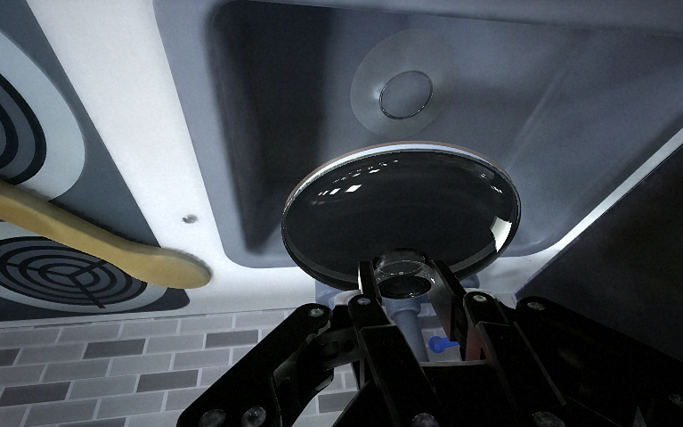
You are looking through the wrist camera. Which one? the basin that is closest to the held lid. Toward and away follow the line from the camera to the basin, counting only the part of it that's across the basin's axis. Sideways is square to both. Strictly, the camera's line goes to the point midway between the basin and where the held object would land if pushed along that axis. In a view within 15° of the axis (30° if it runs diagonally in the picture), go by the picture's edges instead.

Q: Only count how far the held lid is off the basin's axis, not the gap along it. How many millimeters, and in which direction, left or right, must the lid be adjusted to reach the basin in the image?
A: 34.4 mm, right
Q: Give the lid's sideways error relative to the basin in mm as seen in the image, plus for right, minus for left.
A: -34.4 mm
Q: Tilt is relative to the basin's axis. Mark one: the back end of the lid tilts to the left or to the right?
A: left
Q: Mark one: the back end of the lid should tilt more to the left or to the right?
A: right
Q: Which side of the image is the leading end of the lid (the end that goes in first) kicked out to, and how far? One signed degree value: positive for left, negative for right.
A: -7°
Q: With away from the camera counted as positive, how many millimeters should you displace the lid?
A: -4.5 mm
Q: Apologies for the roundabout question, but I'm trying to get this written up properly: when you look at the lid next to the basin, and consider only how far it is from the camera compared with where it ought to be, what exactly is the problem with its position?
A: It's too far from the camera
